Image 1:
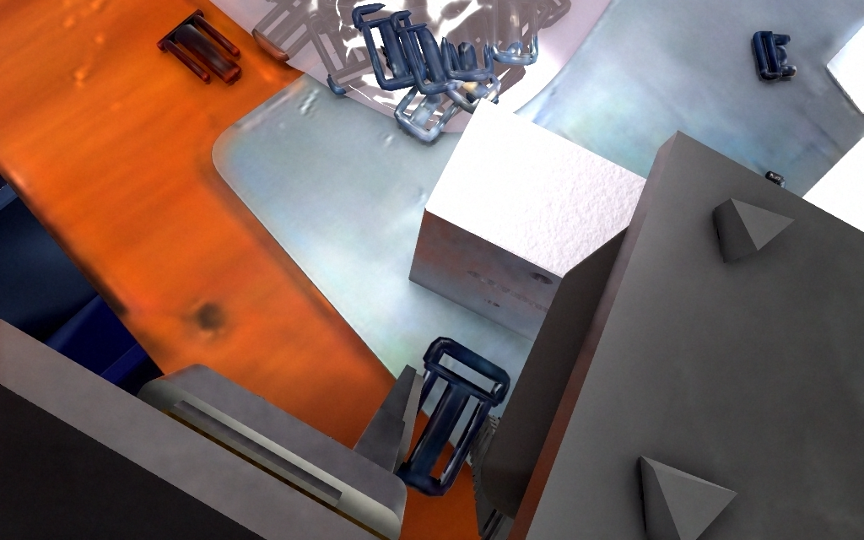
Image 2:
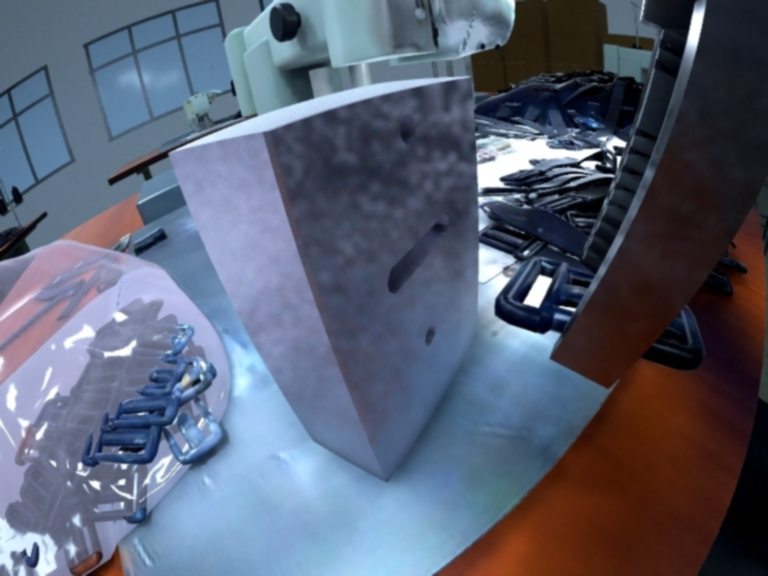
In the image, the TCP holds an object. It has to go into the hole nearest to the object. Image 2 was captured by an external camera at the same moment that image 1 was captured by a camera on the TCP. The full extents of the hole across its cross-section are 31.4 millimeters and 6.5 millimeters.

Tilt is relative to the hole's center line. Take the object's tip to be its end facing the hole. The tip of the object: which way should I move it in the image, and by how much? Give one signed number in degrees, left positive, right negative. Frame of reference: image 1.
3°
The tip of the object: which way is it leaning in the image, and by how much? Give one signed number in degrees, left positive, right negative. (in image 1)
-3°
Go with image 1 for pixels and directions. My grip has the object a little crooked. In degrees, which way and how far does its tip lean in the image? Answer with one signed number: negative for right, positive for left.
-3°
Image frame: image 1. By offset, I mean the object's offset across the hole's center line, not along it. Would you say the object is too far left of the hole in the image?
Yes
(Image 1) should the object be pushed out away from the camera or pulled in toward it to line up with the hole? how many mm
pulled in toward the camera, 2.3 mm
